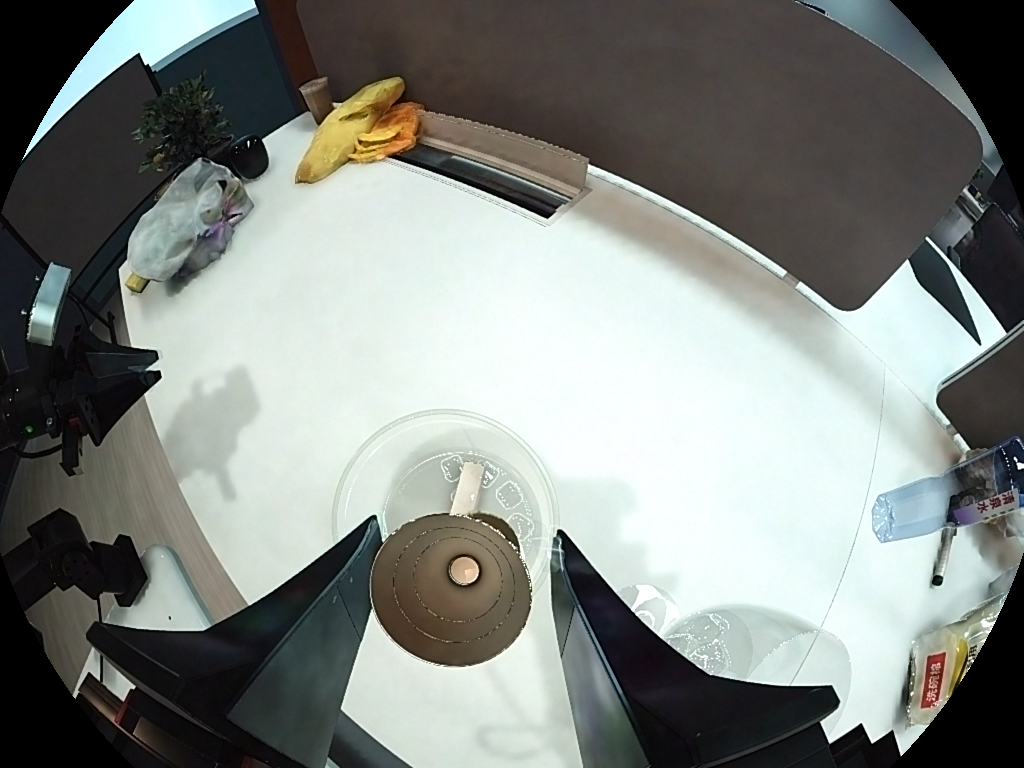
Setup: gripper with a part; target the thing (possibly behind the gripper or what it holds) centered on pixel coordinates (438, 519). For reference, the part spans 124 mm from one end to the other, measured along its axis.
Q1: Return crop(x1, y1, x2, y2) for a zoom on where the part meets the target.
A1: crop(270, 188, 850, 768)
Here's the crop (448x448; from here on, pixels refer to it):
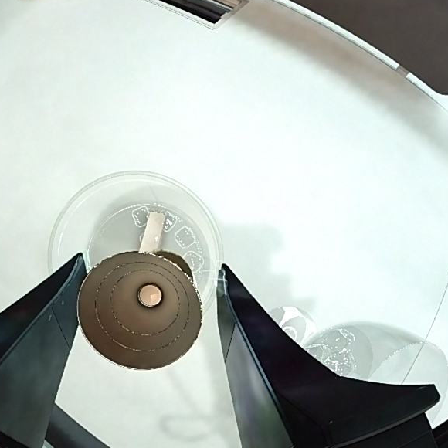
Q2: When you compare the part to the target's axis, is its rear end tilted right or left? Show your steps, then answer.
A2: Leading end at (159, 282)
50 mm back along its center line: (154, 289)
If it were straight, that would be at (148, 283)
The difference has a component of 5.6 px right
At about 1.68 px/mm, that's 5.6 / 1.68 = 3.3 mm
Its rear end leans asin(3.3 / 50) = 4° that way, so its leading end points left
Answer: right
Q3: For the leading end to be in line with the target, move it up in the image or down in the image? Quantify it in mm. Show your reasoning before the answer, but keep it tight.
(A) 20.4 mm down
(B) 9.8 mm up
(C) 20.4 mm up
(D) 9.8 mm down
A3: Leading end at (159, 282), target at (129, 256)
Gap along the axis ≈ 10.8 mm
Pushed straight in, it lands at (160, 282)
Its miss has a component of 24.7 px down in the image
Scale that way ≈ 1.21 px/mm
Offset = 24.7 / 1.21 = 20.4 mm
Answer: C
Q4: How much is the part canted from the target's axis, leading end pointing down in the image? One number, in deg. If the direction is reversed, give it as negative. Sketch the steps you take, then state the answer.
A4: Leading end at (159, 282)
50 mm back along its center line: (154, 289)
If it were straight, that would be at (148, 283)
The difference has a component of 6.2 px down in the image
At about 1.64 px/mm, that's 6.2 / 1.64 = 3.8 mm
Its rear end leans asin(3.8 / 50) = 4° that way, so its leading end points up in the image
Answer: -4
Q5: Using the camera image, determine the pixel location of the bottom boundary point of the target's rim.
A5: (128, 342)
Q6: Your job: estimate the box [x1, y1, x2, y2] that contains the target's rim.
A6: [51, 174, 218, 342]
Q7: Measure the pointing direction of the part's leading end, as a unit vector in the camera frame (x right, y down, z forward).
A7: [-0.04, 0.36, 0.93]
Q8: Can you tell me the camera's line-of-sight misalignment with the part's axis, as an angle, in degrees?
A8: 6°
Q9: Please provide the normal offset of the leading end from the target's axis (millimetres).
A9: 33.0 mm
